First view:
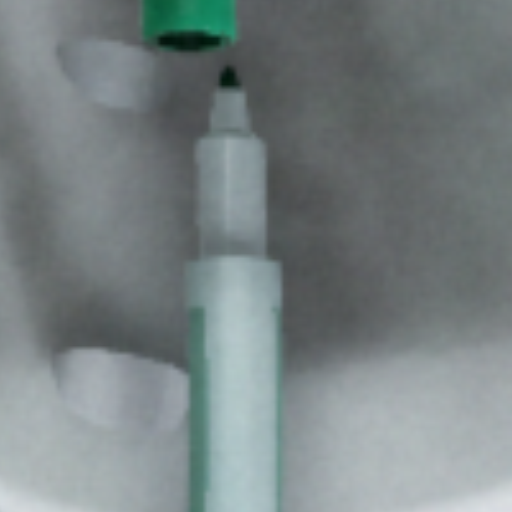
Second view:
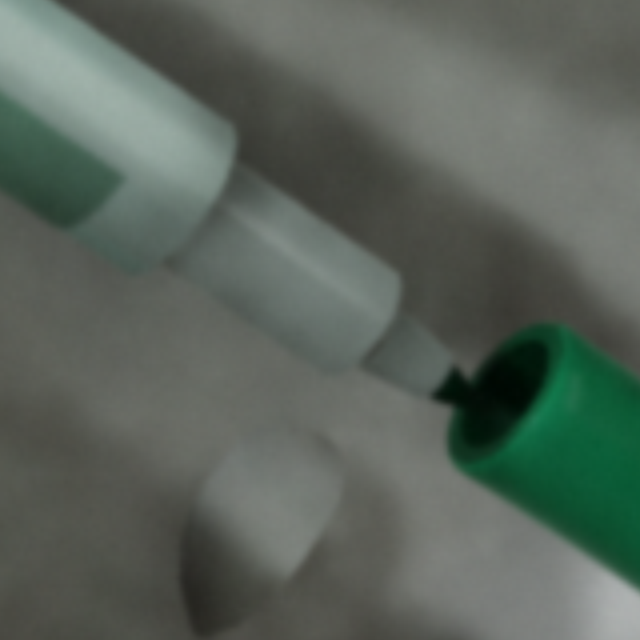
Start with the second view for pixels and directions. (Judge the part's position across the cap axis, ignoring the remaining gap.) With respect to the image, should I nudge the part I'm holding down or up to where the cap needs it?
up

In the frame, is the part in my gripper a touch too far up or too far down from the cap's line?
down

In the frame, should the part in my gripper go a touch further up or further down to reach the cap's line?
up

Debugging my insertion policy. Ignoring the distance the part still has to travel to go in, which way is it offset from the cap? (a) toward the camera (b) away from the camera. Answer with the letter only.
a
